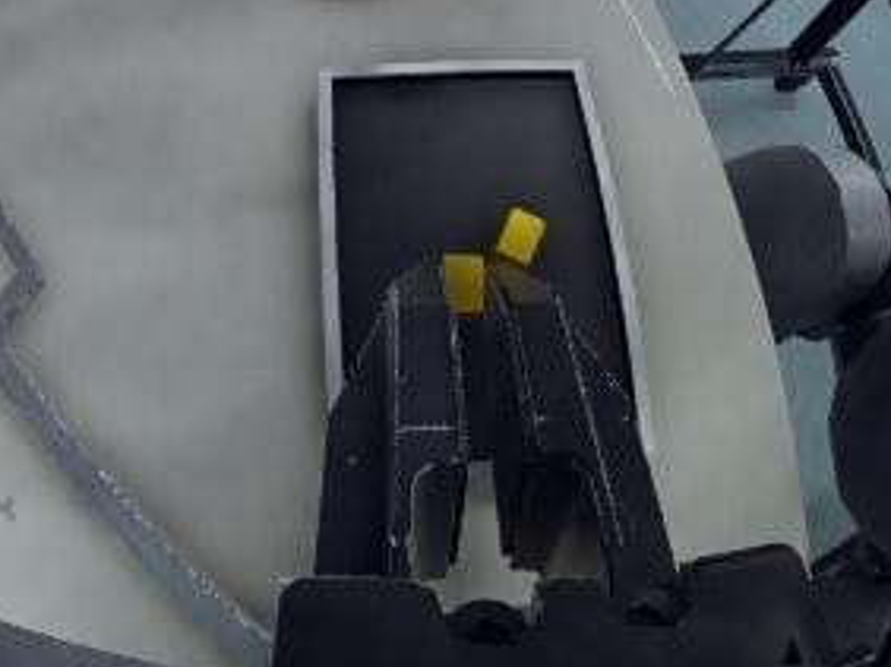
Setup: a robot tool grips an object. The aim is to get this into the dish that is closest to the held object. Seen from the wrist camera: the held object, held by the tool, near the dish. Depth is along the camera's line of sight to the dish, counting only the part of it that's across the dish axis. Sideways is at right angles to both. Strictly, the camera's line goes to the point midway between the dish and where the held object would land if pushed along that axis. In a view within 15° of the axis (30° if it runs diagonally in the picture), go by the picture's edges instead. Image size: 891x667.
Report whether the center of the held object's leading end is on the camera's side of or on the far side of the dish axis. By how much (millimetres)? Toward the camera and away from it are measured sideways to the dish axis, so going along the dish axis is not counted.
Camera's side, 12 mm

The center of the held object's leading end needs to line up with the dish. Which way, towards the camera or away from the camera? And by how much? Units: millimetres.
Away, 12 mm

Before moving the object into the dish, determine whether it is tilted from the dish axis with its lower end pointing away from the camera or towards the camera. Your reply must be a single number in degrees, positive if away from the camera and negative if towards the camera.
+6.3

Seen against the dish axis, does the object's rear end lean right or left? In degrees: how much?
Left, 0.1°

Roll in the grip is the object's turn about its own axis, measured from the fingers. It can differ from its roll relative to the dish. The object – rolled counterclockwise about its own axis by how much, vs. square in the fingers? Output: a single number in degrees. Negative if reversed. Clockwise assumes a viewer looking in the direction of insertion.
-0.3

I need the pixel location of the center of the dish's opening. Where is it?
[478, 244]

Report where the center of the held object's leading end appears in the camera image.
[460, 292]

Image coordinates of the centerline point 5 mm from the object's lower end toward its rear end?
[462, 287]

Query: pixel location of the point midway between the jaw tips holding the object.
[461, 273]

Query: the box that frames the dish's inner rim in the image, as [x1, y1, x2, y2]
[329, 68, 642, 473]

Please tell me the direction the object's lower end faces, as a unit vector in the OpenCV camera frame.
[0.04, 0.20, 0.98]

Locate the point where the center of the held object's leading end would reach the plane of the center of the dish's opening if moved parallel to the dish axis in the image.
[457, 299]
